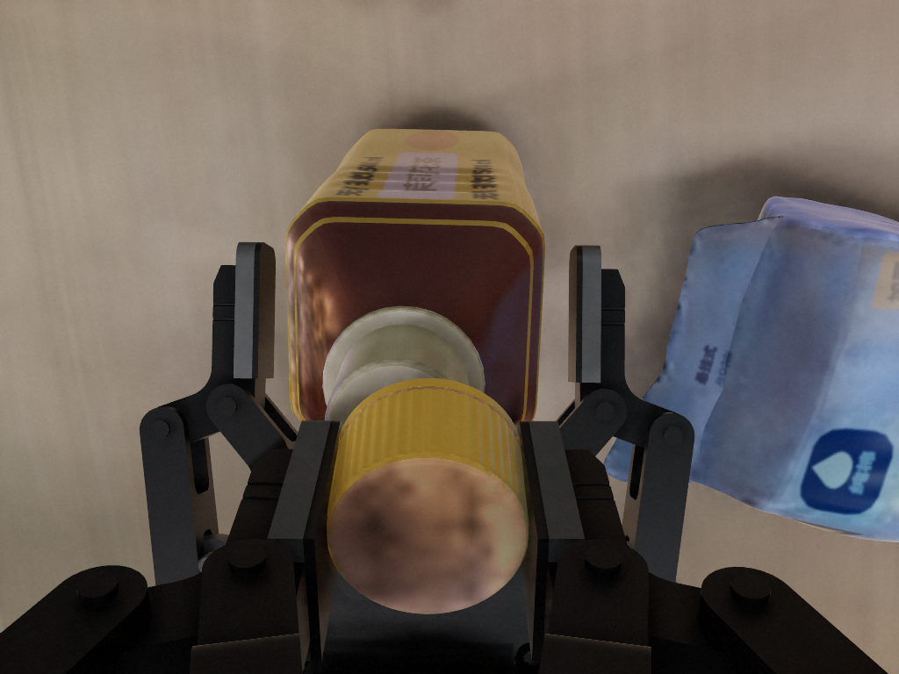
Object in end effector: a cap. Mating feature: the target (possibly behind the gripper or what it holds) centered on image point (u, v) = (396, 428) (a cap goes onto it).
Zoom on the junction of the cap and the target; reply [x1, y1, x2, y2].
[210, 284, 600, 674]
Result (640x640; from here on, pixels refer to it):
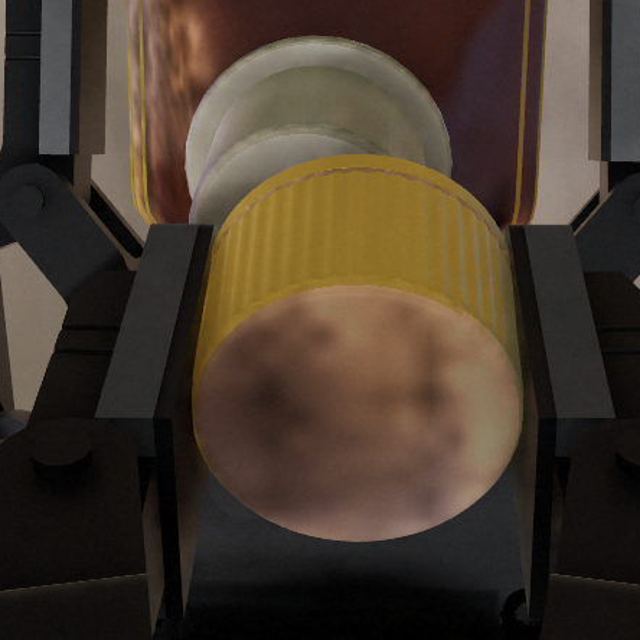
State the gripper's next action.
Tilt the cap's rear end 3° left and 10° closer to the camera, pivoting on its leading end. Shift the cap 6.4 mm left and 2.3 mm closer to the camera. Then push it straight on.
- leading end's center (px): (360, 284)
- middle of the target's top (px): (305, 236)
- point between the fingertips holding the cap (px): (361, 331)
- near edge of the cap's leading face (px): (381, 153)
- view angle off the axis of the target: 24°
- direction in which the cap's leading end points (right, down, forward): [0.00, -0.47, 0.88]
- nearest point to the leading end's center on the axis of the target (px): (302, 256)
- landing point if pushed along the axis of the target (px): (362, 263)
